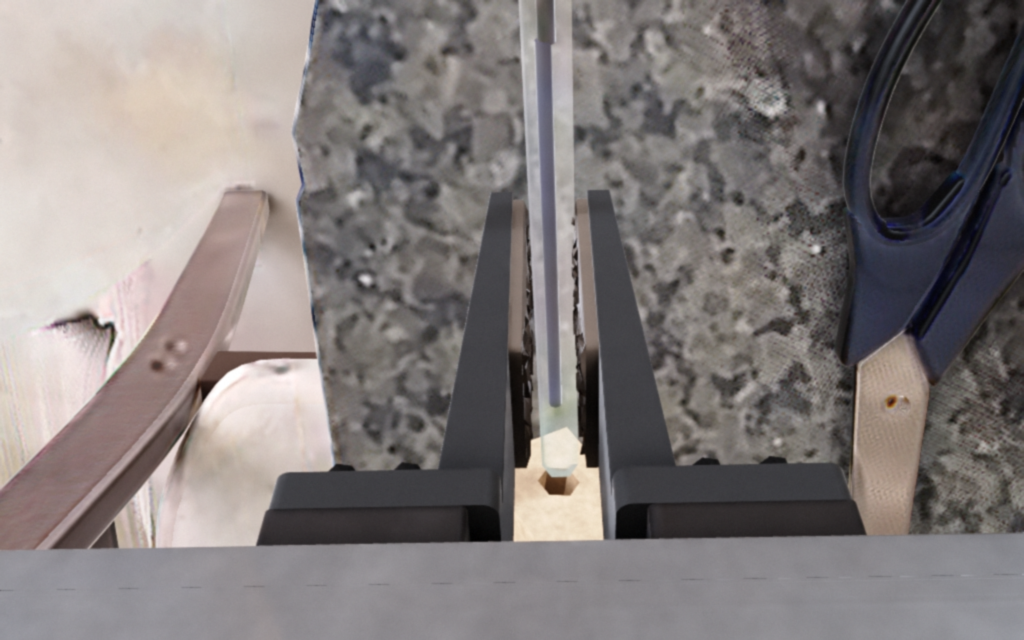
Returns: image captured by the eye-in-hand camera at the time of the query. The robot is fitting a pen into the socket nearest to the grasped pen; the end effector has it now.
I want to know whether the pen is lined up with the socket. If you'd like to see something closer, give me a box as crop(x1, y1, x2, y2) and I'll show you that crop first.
crop(480, 370, 640, 530)
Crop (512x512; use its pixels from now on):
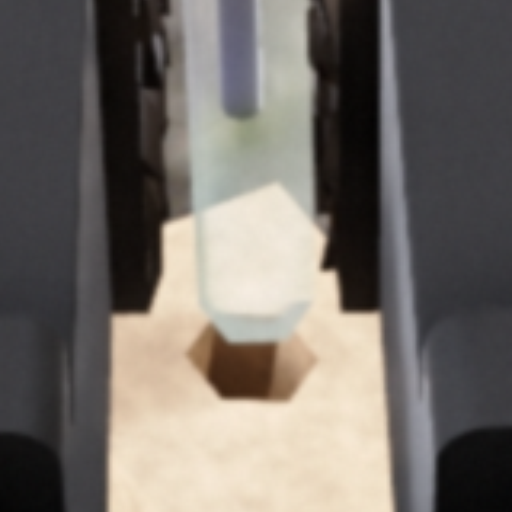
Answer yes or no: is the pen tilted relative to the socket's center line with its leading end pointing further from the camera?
yes
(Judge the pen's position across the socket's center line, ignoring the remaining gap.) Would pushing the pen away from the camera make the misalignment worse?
Yes
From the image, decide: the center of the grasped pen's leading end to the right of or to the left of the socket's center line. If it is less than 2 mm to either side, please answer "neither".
neither
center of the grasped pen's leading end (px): [256, 304]
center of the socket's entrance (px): [252, 357]
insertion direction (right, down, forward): [-0.07, 0.78, 0.63]
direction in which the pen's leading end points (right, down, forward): [0.05, 0.74, 0.67]
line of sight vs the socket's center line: 43 degrees
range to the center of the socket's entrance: 24.1 cm
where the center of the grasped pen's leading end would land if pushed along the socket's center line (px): [250, 340]
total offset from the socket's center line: 0.002 m
